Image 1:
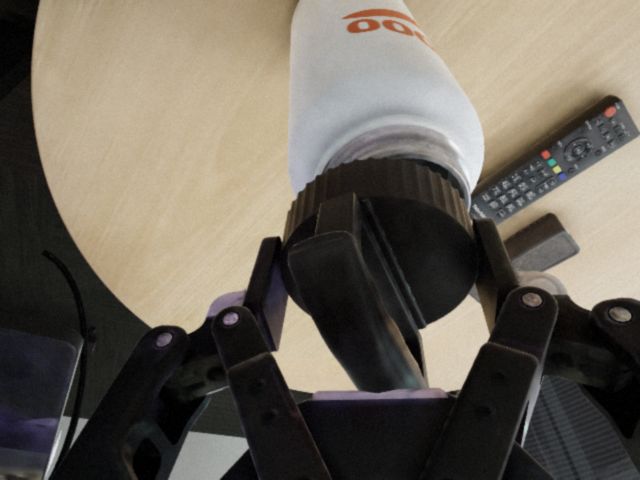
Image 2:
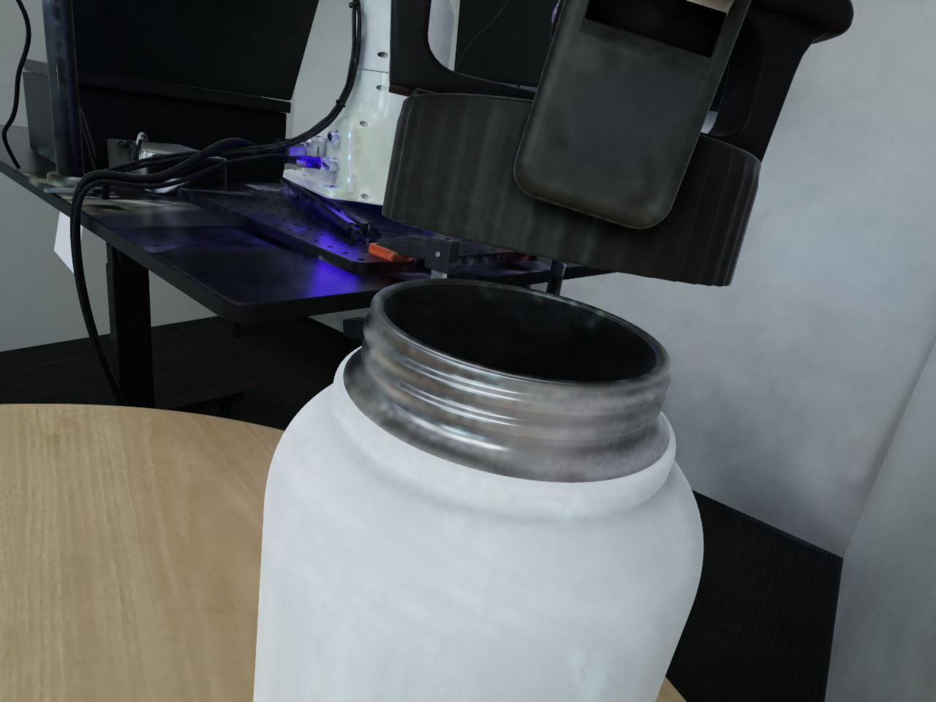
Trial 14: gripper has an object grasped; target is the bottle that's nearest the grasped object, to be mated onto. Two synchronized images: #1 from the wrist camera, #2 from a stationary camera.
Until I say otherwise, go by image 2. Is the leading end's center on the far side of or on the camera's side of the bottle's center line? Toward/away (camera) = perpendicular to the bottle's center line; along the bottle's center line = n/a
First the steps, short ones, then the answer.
Image 2: leading end at (551, 247), bottle at (521, 320)
Image 1: leading end at (375, 235), bottle at (398, 215)
Let g be the gap along the axis, d the offset away from image 2's camera, and s the offset to the right in image 2
s ≈ 2.7 mm
In image 2 it looks 15.7 mm out along the axis: 0.96 g + 0.29 d = 15.7
In image 1 it looks -10.2 mm across the axis (right is positive): -0.98 d + 0.21 s = -10.2
Solving: g = 13.0 mm, d = 11.0 mm
Answer: Far side
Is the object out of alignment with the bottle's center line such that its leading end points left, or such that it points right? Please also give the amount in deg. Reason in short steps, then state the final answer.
Leading end at (551, 247)
10 mm back along its center line: (562, 197)
If it were straight, that would be at (562, 197)
The difference has a component of 0.1 px right
At about 5.08 px/mm, that's 0.1 / 5.08 = 0.0 mm
Its rear end leans asin(0.0 / 10) = 0° that way
Answer: 0°
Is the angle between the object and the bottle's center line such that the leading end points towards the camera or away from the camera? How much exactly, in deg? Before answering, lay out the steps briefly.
If it were straight, the object would be seen about 81° from end-on
It's seen about 87° from end-on
Its rear end leans 87 - 81 = 6° away from the camera, so its leading end points towards the camera
Answer: 6° towards
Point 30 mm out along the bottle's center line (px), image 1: (413, 268)
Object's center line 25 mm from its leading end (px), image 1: (377, 284)
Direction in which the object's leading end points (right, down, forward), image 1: [0.06, -0.67, 0.74]
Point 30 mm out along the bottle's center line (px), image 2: (555, 159)
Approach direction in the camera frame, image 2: [-0.17, 0.92, 0.35]
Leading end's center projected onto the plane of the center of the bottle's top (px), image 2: (537, 308)
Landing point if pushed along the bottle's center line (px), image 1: (371, 213)
